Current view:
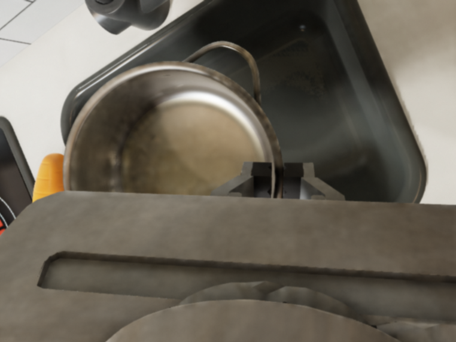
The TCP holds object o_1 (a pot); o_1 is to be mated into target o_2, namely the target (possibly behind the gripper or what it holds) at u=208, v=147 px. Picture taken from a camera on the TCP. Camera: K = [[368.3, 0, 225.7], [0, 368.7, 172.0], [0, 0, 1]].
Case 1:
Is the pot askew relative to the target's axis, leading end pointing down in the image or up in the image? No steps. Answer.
down

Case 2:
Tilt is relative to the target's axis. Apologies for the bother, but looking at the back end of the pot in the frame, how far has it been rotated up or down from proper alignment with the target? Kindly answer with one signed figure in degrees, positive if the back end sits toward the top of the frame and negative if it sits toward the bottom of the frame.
+2°

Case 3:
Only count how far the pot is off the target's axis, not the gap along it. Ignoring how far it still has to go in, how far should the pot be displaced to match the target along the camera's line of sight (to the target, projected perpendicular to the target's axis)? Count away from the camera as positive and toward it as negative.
-8.3 mm

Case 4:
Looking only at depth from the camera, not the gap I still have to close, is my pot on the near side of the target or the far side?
It's on the far side.

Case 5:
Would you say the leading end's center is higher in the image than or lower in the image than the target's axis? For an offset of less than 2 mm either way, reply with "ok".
lower

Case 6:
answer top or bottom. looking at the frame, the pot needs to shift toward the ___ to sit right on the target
top

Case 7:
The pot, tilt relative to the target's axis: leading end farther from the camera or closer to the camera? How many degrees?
farther, 14°

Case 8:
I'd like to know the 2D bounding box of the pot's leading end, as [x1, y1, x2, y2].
[123, 97, 265, 243]

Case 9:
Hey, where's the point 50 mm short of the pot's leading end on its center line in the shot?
(168, 177)

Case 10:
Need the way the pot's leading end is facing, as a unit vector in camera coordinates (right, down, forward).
[0.15, -0.07, 0.99]

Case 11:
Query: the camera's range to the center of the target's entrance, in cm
25.9 cm

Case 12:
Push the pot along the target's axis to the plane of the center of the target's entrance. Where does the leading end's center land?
(203, 166)

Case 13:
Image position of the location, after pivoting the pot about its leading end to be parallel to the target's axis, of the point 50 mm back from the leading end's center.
(149, 186)
